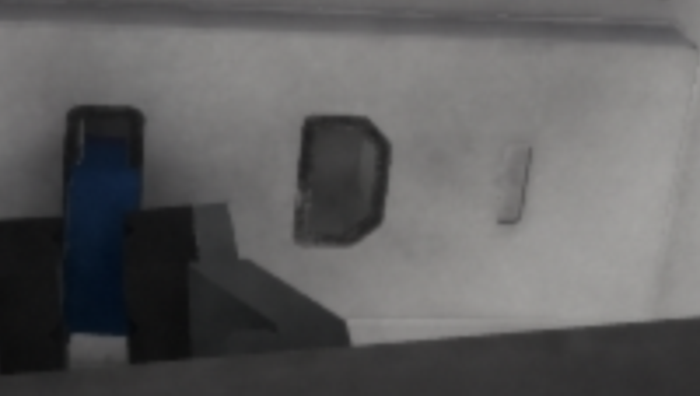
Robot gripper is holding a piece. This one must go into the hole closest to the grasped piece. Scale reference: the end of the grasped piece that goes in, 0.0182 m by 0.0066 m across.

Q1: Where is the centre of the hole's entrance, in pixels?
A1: (102, 176)
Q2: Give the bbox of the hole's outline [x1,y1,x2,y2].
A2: [76, 119, 130, 232]
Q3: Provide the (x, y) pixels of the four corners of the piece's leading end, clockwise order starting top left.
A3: (83, 133), (127, 136), (114, 235), (71, 233)
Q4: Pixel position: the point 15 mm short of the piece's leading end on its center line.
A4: (97, 248)
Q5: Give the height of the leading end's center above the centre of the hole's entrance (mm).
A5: 2.4
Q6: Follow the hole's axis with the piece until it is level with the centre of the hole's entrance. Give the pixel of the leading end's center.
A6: (99, 177)
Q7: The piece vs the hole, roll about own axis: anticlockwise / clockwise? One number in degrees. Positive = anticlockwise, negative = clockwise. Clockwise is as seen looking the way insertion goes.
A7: -5
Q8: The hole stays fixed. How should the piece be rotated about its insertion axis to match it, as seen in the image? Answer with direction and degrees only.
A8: counterclockwise 5 degrees
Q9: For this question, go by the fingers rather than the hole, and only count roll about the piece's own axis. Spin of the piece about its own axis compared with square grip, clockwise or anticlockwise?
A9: clockwise
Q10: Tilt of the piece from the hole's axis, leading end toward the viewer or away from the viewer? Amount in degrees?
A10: 5° toward
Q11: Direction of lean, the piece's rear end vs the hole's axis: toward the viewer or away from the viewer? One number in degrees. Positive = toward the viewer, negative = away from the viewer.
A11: -5
